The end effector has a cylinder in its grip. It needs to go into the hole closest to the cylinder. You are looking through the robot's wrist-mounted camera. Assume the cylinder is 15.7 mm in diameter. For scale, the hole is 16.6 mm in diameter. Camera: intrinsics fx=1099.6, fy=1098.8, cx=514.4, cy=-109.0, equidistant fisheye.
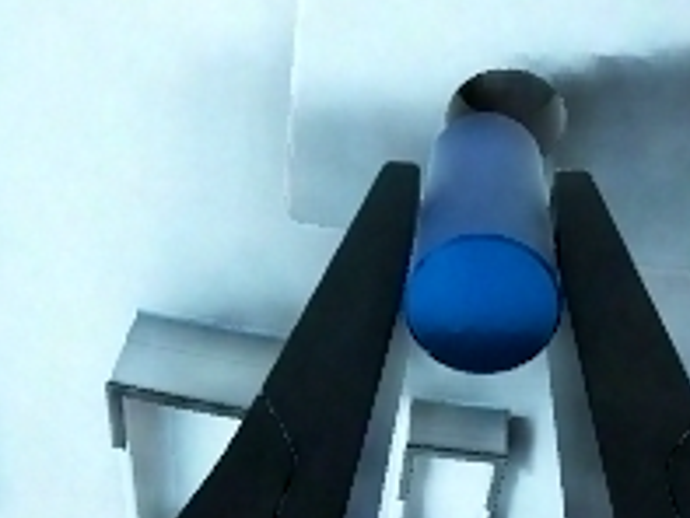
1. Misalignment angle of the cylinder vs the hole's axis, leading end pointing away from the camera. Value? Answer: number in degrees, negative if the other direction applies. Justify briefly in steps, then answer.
Leading end at [485, 164]
30 mm back along its center line: [484, 240]
If it were straight, that would be at [479, 305]
The difference has a component of 57.8 px nearer to the camera
At about 6.44 px/mm, that's 57.8 / 6.44 = 9.0 mm
Its back end leans asin(9.0 / 30) = 17° that way, so its leading end points further from the camera
So: +17
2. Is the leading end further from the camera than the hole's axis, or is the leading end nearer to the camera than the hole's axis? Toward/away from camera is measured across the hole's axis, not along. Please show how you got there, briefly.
Leading end at [485, 164], hole at [506, 120]
Gap along the axis ≈ 4.1 mm
Pushed straight in, it lands at [486, 148]
Its miss has a component of 28.9 px further from the camera
Scale that way ≈ 5.82 px/mm
Offset = 28.9 / 5.82 = 5.0 mm
So: Further
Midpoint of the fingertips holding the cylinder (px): [473, 187]
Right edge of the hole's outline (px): [565, 122]
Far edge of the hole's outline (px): [504, 169]
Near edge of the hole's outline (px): [507, 69]
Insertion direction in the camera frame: [0.00, -0.34, 0.94]
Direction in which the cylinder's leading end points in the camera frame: [-0.02, -0.05, 1.00]
